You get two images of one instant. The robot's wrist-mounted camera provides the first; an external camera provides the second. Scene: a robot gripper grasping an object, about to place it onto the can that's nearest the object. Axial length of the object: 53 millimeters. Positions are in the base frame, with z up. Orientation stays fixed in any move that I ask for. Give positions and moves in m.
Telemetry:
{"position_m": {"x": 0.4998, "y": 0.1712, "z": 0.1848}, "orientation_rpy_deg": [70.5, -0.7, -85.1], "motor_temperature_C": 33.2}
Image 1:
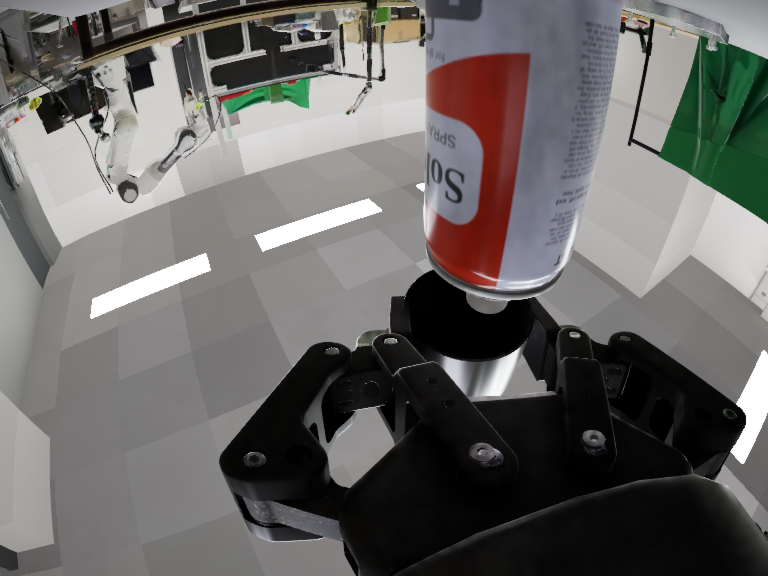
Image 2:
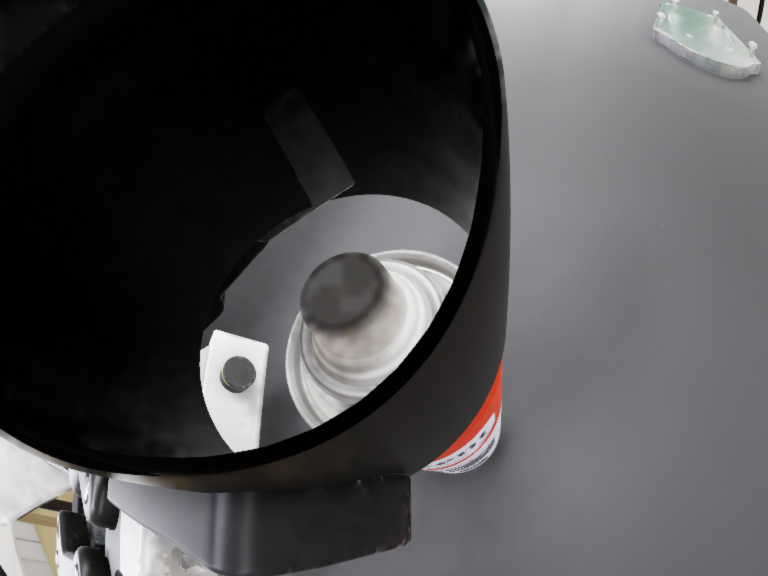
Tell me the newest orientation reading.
[70.5, -0.7, -85.1]

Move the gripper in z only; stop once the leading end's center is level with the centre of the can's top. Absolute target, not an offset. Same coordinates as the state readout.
{"x": 0.4998, "y": 0.1712, "z": 0.1818}
